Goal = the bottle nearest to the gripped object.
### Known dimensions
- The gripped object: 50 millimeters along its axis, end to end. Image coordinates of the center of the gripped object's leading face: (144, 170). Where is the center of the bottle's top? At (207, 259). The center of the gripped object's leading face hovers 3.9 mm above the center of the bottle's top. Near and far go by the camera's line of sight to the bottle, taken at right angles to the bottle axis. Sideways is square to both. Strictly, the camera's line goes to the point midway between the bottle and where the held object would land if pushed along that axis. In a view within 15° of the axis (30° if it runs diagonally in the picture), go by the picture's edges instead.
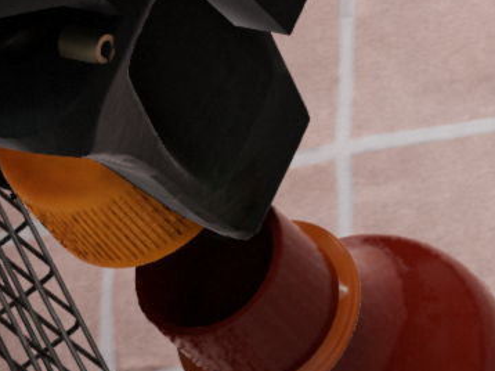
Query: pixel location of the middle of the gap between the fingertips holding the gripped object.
(153, 154)

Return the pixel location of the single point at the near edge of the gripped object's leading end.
(208, 226)

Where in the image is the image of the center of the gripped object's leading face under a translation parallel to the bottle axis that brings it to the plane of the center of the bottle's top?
(157, 181)

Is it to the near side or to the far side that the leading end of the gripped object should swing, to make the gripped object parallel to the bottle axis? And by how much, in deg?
1 degree to the far side

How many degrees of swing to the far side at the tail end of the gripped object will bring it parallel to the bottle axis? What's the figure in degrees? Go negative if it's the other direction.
-1

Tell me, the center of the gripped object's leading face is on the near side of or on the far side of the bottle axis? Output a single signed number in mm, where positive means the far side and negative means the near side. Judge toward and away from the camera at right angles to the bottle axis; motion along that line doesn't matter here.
16.8

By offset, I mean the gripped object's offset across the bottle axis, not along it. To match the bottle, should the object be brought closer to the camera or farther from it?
Closer
